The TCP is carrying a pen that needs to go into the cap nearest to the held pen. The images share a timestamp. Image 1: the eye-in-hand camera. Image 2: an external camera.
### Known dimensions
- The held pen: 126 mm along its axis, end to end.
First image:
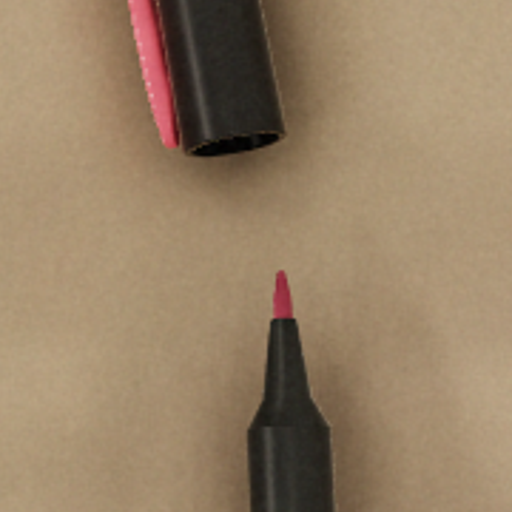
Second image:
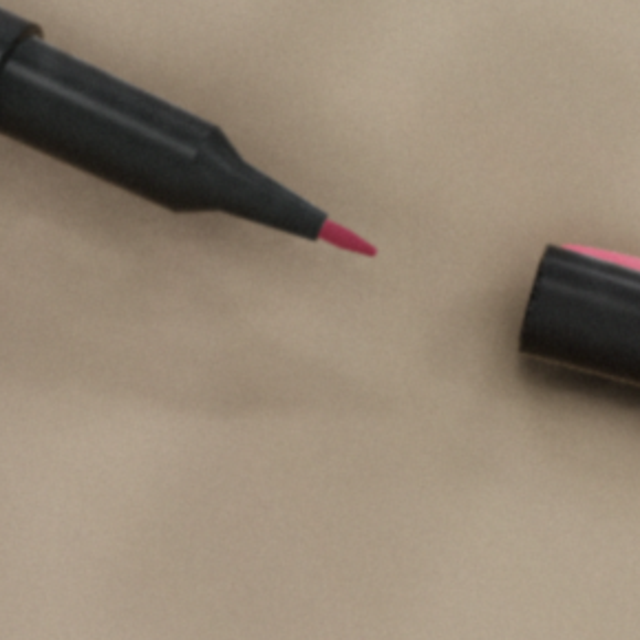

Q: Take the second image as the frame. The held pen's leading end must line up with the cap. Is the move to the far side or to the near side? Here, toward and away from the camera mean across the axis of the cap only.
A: Far side
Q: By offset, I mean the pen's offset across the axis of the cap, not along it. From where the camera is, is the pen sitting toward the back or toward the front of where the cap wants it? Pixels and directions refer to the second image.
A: front
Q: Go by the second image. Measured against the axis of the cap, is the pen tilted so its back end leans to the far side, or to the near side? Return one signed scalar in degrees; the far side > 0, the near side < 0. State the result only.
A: -1
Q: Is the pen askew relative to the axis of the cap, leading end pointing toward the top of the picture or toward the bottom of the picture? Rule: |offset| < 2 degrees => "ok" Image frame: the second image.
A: Down
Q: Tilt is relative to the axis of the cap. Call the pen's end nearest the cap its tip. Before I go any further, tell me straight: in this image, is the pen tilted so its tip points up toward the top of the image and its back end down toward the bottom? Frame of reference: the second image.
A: No
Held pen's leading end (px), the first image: [281, 270]
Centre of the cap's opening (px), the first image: [235, 145]
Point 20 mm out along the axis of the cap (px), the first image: [270, 337]
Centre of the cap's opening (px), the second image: [531, 297]
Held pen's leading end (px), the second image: [377, 254]
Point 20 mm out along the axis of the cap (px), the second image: [308, 234]
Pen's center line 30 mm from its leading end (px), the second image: [25, 89]
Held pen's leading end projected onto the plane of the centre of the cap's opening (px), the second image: [533, 298]
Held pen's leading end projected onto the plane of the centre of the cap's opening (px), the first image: [256, 135]
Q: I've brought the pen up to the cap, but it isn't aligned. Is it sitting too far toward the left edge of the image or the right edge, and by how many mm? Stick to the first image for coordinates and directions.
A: The right edge, 2.2 mm
